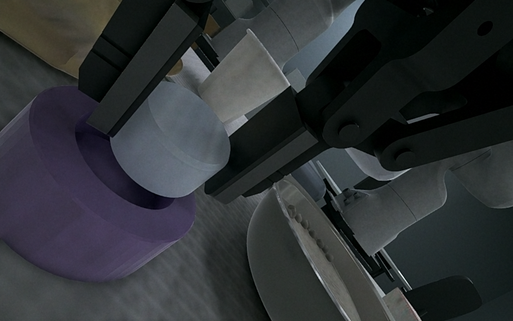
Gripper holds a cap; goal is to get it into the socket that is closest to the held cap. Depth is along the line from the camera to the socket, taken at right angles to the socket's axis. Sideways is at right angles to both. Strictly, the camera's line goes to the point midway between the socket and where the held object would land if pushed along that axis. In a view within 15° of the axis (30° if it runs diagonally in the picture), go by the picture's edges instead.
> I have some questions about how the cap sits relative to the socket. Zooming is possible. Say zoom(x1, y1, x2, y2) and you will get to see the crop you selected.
zoom(0, 30, 240, 270)
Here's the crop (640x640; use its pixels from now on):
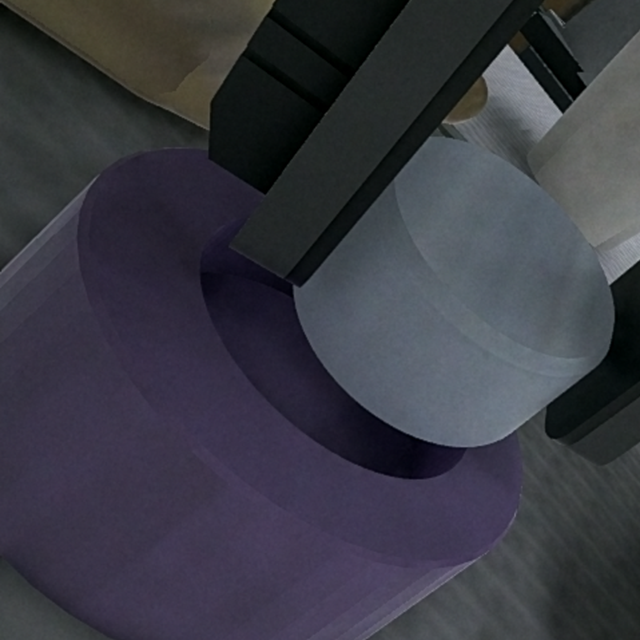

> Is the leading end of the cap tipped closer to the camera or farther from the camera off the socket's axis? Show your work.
If it were straight, the cap would be seen about 65° from end-on
It's seen about 51° from end-on
Its tail end leans 65 - 51 = 14° closer to the camera, so its leading end points farther from the camera
So: Farther

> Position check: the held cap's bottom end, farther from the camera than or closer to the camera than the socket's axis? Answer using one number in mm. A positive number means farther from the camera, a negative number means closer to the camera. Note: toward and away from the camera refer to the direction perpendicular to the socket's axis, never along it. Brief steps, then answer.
Leading end at (427, 328), socket at (354, 344)
Gap along the axis ≈ 5.2 mm
Pushed straight in, it lands at (395, 354)
Its miss has a component of 22.8 px farther from the camera
Scale that way ≈ 4.4 px/mm
Offset = 22.8 / 4.4 = 5.2 mm
So: 5.2

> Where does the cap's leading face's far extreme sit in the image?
(482, 278)

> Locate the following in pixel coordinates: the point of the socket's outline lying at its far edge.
(409, 303)

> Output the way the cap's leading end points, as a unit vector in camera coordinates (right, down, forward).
[-0.73, 0.53, 0.43]

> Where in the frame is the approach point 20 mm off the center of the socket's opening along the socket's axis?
(487, 234)

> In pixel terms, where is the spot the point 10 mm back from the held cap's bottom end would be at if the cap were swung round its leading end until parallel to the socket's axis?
(490, 277)
